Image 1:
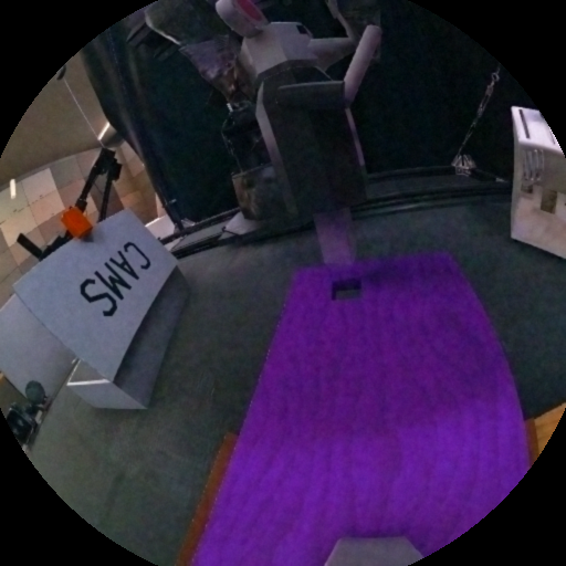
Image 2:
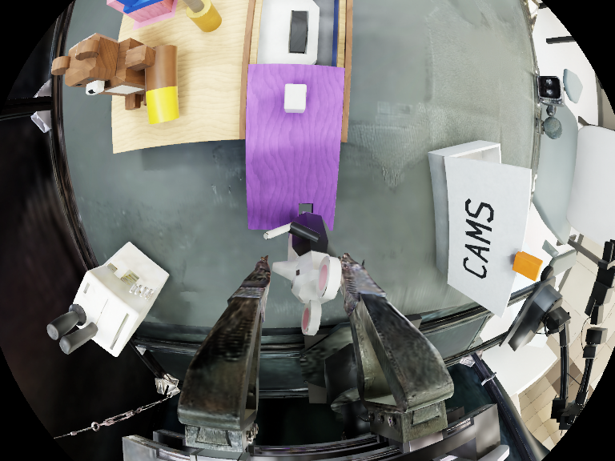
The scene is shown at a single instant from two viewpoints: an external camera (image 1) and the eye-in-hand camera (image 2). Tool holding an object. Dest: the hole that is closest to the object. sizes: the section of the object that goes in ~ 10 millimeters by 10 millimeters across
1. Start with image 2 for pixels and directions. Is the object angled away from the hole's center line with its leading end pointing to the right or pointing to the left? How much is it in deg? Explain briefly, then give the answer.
Leading end at (306,216)
50 mm back along its center line: (311,250)
If it were straight, that would be at (311,246)
The difference has a component of 1.5 px to the left
At about 1.69 px/mm, that's 1.5 / 1.69 = 0.9 mm
Its tail end leans asin(0.9 / 50) = 1° that way, so its leading end points to the right
=> 1° right
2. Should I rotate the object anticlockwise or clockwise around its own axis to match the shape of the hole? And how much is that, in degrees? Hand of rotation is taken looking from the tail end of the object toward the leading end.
12° anticlockwise
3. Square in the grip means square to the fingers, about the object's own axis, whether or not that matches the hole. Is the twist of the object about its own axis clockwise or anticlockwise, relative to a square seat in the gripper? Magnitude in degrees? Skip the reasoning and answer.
12° clockwise
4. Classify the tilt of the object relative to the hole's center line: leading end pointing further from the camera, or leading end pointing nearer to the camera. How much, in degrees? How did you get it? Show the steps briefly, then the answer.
If it were straight, the object would be seen about 21° from end-on
It's seen about 25° from end-on
Its tail end leans 25 - 21 = 4° further from the camera, so its leading end points nearer to the camera
=> 4° nearer
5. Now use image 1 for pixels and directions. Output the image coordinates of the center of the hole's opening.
(347,287)
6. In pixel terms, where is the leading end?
(343,265)
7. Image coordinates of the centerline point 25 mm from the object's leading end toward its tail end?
(328,198)
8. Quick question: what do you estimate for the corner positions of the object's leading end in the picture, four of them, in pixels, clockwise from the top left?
(335,260), (355,260), (351,271), (329,271)
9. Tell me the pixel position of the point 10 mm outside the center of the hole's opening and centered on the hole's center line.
(343,266)
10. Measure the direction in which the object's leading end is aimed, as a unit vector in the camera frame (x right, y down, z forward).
[0.29, 0.82, 0.49]
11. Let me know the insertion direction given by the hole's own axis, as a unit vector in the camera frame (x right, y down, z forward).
[0.31, 0.78, 0.54]
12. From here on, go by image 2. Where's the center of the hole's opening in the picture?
(305,210)
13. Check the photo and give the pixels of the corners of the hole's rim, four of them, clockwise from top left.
(298,203), (313,203), (312,217), (298,216)
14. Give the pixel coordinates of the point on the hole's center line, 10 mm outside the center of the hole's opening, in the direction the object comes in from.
(306,214)
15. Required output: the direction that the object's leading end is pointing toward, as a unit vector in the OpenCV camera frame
[-0.06, -0.47, 0.88]
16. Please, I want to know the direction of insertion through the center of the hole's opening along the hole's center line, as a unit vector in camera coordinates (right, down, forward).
[-0.07, -0.41, 0.91]
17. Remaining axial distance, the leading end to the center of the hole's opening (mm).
9.2 mm
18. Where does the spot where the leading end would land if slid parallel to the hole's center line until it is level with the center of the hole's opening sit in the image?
(305,212)
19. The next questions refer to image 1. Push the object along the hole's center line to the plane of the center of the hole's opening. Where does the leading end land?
(346,285)
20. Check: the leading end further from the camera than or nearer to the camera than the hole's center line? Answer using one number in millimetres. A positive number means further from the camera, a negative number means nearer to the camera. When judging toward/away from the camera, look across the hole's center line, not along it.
1.5
